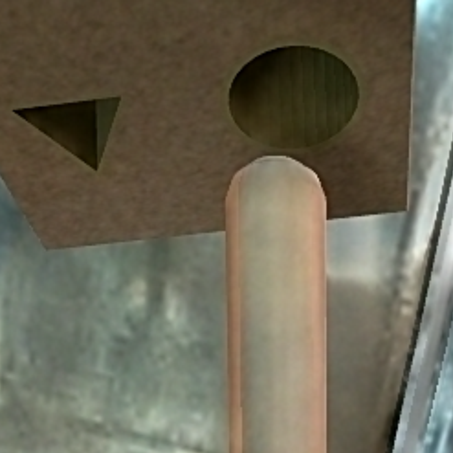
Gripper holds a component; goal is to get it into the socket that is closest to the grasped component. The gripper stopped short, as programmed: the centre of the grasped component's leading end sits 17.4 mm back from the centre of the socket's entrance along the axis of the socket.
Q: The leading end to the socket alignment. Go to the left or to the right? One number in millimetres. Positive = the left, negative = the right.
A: -3.4
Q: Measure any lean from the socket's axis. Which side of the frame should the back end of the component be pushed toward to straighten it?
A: Right
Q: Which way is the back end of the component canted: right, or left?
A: It's canted left.
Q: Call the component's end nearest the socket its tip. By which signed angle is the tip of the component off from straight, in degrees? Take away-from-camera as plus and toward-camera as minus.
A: -14°
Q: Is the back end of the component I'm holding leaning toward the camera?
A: No.
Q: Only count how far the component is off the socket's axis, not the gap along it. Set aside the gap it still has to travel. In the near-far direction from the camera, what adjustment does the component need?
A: Move it farther from the camera.
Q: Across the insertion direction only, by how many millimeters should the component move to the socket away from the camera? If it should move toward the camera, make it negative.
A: +7.4 mm
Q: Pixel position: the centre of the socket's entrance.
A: [293, 101]
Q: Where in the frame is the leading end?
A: [275, 167]
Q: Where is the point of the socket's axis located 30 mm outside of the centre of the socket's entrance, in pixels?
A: [301, 271]
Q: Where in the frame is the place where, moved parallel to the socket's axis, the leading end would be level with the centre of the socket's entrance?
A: [270, 65]
